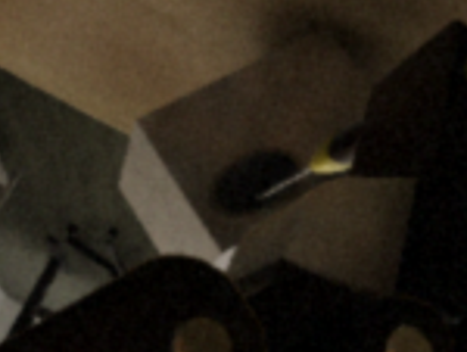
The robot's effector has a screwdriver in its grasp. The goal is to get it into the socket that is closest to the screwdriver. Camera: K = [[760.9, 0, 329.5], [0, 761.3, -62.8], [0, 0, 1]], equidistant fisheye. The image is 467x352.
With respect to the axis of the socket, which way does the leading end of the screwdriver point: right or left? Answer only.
left

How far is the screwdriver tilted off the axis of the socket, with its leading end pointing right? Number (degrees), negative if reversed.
-12

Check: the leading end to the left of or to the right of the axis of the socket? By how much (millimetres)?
left, 1.9 mm

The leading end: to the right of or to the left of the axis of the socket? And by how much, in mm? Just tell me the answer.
left, 1.9 mm

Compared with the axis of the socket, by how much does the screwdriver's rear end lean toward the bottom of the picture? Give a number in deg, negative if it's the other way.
1

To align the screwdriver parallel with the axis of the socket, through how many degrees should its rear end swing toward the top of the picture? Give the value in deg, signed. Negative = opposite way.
1

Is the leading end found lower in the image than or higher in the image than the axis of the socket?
lower

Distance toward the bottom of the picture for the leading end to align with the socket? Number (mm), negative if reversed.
-5.9
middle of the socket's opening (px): (257, 181)
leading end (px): (253, 199)
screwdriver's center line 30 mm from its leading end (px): (336, 153)
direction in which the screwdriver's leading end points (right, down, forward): [-0.51, 0.51, 0.69]
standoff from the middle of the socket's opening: 6.6 mm
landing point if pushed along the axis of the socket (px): (246, 208)
